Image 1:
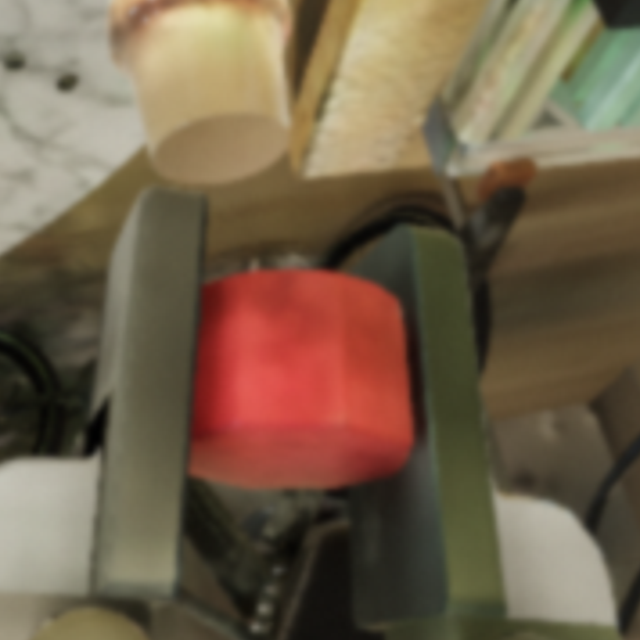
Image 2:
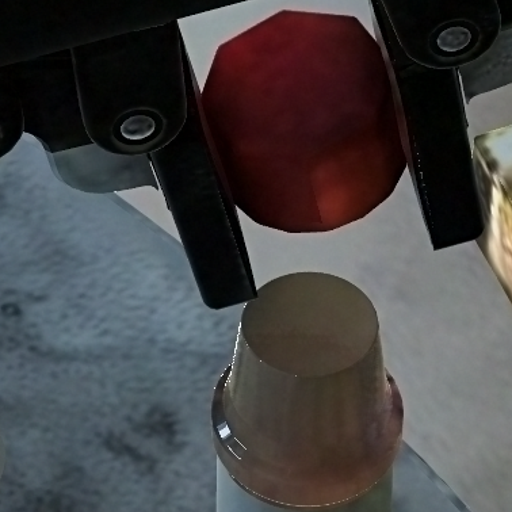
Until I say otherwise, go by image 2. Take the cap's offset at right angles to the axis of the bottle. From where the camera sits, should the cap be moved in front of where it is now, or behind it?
in front
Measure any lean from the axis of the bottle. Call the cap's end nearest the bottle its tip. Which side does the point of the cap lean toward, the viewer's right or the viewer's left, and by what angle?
The viewer's right, 11°
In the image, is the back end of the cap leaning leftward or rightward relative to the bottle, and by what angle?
Leftward, 11°
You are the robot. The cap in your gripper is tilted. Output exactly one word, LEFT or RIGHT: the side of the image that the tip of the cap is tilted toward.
RIGHT
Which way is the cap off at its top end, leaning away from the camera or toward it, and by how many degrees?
Toward the camera, 4°
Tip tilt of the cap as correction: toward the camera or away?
As correction, the tip should be tilted 4° toward the camera.
